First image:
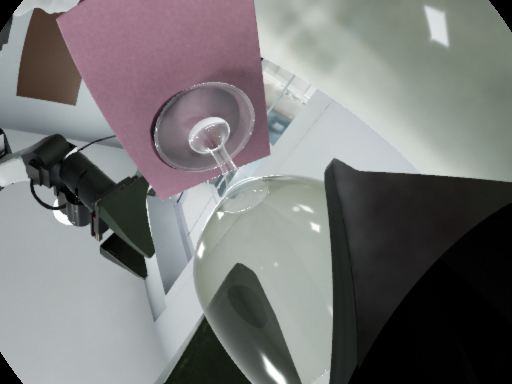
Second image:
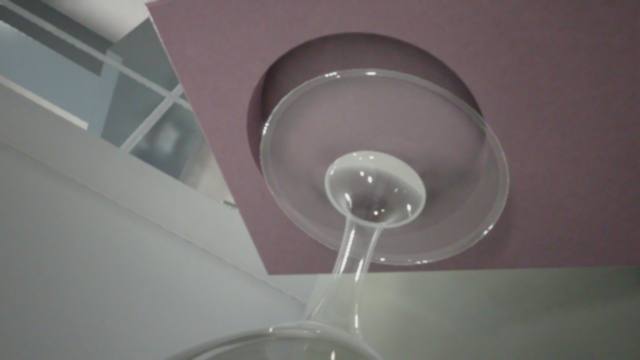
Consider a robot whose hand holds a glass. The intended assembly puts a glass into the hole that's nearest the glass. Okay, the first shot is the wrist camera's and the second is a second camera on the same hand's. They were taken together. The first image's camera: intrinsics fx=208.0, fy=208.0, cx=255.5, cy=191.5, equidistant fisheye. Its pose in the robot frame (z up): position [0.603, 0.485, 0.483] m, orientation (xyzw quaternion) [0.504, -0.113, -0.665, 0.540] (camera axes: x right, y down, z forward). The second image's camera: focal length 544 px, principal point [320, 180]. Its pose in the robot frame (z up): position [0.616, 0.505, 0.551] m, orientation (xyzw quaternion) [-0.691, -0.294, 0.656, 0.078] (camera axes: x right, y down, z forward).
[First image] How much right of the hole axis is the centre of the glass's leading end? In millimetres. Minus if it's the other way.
4
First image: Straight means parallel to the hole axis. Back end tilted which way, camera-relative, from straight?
Away from the camera.
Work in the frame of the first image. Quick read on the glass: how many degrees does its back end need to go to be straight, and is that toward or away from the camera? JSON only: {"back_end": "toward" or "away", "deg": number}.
{"back_end": "toward", "deg": 3}
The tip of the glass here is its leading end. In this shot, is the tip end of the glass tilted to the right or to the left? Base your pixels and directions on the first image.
It's tilted to the left.
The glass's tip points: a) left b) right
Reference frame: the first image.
a
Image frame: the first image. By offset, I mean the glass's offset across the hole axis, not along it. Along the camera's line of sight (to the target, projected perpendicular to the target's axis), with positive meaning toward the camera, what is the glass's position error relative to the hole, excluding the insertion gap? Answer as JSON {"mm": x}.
{"mm": 4}
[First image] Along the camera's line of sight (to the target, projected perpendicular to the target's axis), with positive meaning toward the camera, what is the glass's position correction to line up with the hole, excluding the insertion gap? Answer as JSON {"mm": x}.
{"mm": -4}
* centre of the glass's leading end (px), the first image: [206, 130]
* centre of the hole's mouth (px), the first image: [199, 133]
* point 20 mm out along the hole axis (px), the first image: [208, 153]
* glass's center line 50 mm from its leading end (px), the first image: [247, 200]
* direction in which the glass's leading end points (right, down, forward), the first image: [-0.46, -0.72, 0.52]
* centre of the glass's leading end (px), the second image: [378, 176]
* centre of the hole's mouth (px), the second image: [361, 147]
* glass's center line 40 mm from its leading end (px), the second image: [335, 322]
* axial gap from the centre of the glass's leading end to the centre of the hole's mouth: 7 mm
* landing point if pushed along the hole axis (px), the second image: [382, 158]
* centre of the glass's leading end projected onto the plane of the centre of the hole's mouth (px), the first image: [203, 124]
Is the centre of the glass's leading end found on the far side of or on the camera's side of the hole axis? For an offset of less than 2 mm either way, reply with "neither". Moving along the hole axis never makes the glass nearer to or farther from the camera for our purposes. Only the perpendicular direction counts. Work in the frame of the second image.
neither
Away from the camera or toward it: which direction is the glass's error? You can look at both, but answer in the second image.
Away from the camera.
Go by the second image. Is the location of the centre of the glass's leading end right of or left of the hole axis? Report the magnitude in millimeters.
right, 6 mm
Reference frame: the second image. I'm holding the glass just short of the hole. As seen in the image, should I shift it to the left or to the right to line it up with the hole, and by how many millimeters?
To the left, 6 mm
